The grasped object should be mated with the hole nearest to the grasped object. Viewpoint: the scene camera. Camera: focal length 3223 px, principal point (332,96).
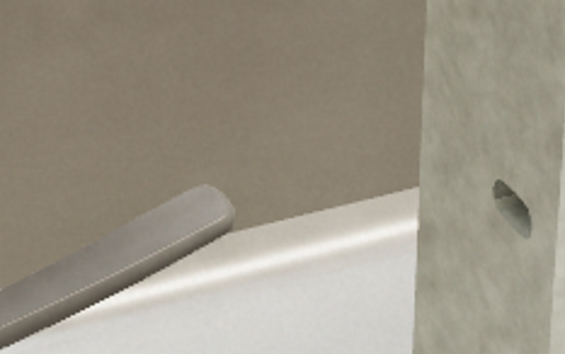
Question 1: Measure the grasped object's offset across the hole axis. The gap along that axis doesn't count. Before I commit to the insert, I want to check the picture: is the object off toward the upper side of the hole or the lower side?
It's off toward the upper side in the picture.
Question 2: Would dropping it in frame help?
Yes
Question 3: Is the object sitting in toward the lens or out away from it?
out
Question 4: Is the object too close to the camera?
No.
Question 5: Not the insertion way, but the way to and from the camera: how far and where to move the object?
5.8 mm closer to the camera
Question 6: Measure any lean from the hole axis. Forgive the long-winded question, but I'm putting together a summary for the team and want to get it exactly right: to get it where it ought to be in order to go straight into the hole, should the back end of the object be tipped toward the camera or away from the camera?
Toward
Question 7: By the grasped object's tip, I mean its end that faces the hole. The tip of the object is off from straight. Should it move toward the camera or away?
away
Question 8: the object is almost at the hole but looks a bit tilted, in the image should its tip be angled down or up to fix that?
its tip should be angled down.
